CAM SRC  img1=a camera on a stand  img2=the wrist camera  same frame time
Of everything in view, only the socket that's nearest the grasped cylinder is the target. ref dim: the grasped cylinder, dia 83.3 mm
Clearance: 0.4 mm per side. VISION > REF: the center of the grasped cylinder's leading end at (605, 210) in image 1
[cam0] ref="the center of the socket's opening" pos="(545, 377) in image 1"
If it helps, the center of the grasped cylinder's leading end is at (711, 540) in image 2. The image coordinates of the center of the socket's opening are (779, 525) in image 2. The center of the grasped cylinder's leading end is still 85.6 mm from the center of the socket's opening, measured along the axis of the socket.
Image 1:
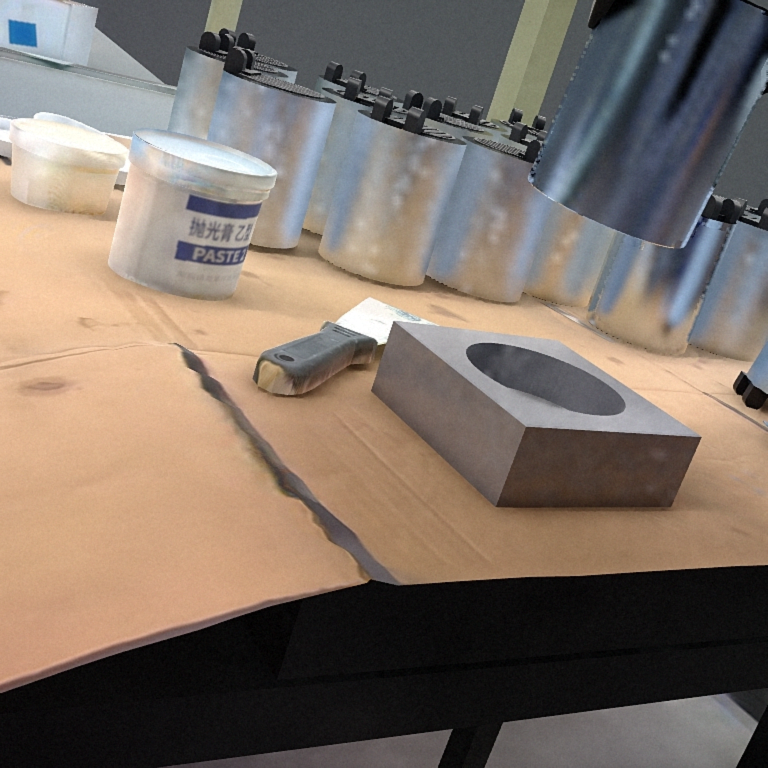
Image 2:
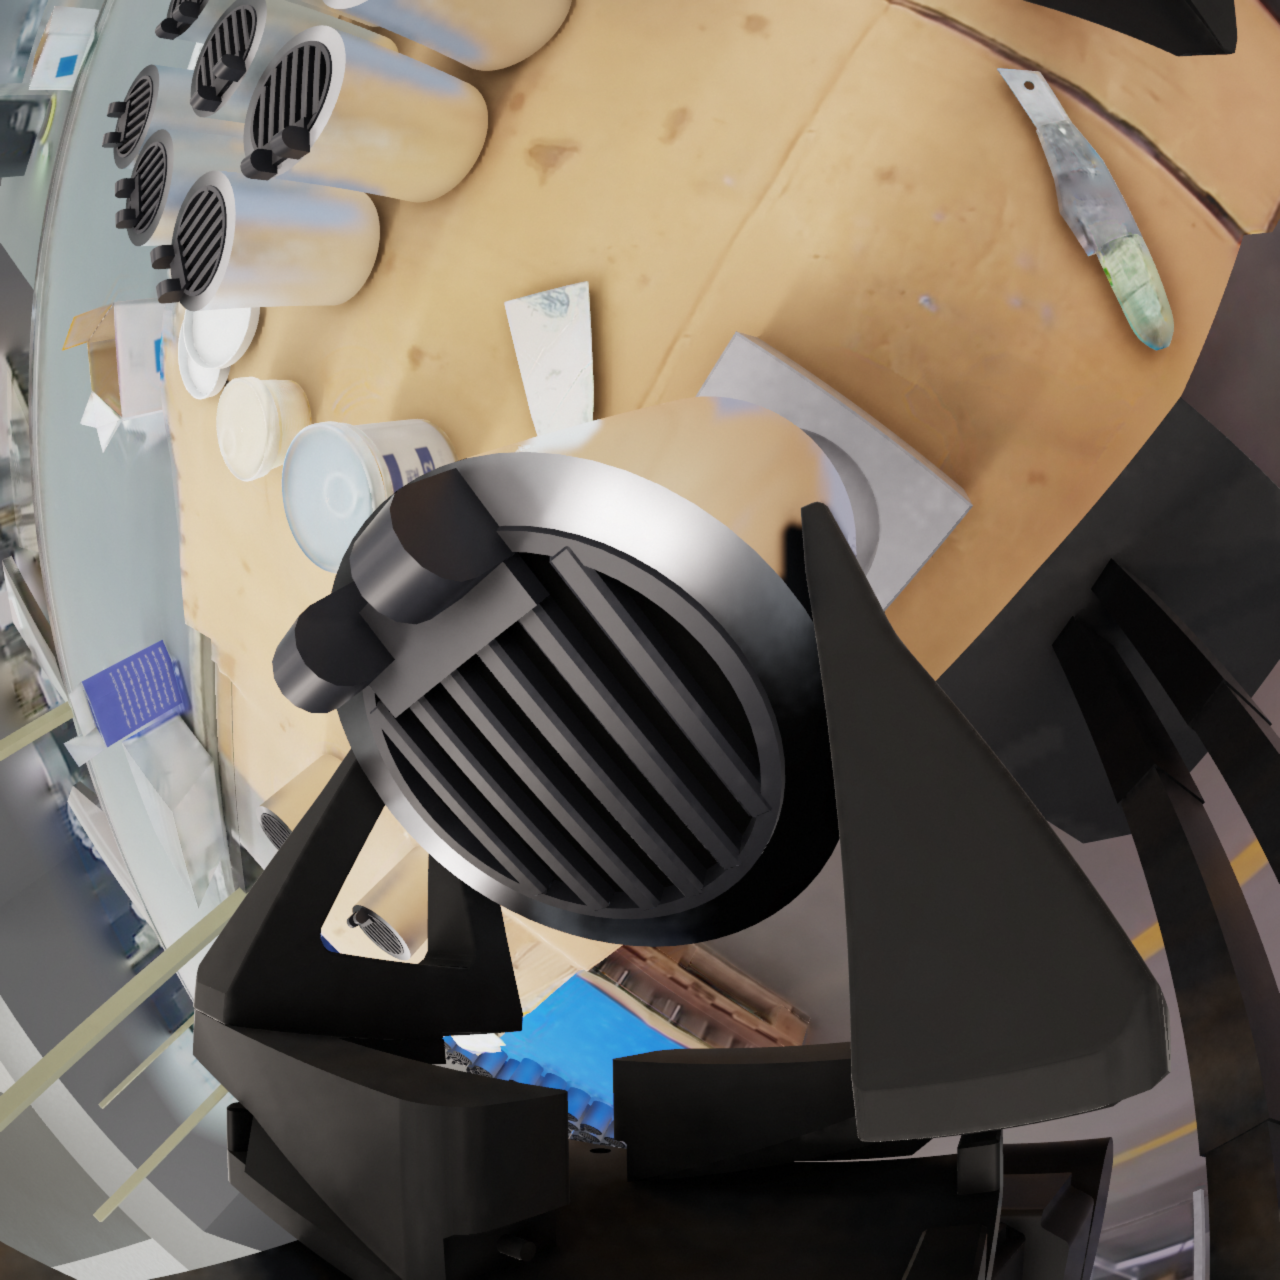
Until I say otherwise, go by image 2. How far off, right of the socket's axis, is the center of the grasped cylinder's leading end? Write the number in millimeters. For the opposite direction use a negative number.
-5.0
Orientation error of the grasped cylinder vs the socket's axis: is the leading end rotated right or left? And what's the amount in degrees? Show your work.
Leading end at (711, 540)
50 mm back along its center line: (663, 602)
If it were straight, that would be at (645, 596)
The difference has a component of 18.3 px right
At about 4.29 px/mm, that's 18.3 / 4.29 = 4.3 mm
Its rear end leans asin(4.3 / 50) = 5° that way, so its leading end points left
=> Left, 5°
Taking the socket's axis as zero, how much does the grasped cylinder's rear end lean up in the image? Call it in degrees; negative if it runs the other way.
-1
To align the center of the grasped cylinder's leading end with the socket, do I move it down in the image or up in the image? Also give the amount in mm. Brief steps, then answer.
Leading end at (711, 540), socket at (779, 525)
Gap along the axis ≈ 85.6 mm
Pushed straight in, it lands at (770, 490)
Its miss has a component of 33.4 px up in the image
Scale that way ≈ 2.32 px/mm
Offset = 33.4 / 2.32 = 14.4 mm
=> Down, 14.4 mm
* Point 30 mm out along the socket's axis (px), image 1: (566, 322)
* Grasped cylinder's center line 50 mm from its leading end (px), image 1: (651, 113)
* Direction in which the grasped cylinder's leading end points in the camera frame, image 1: [-0.35, 0.86, 0.37]
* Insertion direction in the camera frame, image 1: [-0.29, 0.90, 0.33]
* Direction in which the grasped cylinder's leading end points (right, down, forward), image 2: [0.31, -0.42, 0.85]
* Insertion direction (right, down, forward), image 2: [0.39, -0.39, 0.84]
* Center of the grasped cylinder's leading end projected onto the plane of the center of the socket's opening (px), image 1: (546, 368)
